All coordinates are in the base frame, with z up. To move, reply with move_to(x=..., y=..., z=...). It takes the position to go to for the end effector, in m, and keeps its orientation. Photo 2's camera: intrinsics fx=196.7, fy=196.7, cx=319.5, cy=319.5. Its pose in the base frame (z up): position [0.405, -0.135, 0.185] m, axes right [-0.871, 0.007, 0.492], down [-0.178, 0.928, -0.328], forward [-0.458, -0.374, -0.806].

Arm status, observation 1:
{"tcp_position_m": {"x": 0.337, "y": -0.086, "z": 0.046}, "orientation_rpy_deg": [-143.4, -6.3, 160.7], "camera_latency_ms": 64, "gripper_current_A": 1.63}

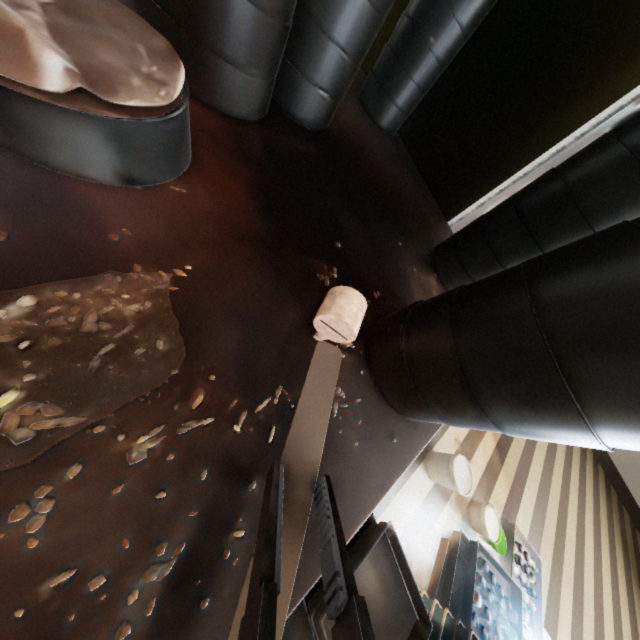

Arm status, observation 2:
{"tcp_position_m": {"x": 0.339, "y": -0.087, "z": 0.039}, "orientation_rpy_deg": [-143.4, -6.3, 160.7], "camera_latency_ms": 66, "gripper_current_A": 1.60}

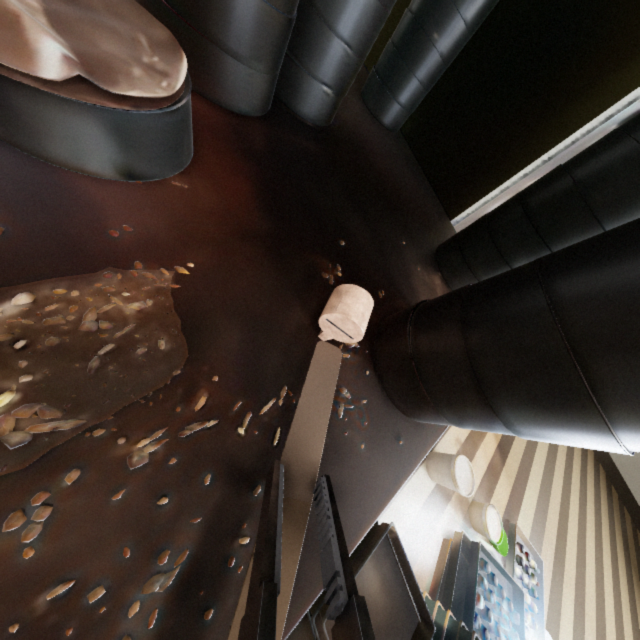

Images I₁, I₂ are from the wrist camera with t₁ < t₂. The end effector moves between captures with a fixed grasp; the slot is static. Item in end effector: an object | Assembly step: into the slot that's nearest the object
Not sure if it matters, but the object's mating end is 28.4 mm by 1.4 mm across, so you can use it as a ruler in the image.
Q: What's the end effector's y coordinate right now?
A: -0.087

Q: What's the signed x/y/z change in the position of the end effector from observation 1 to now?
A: {"x": 0.002, "y": -0.001, "z": -0.007}

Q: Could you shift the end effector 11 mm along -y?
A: move_to(x=0.339, y=-0.098, z=0.039)
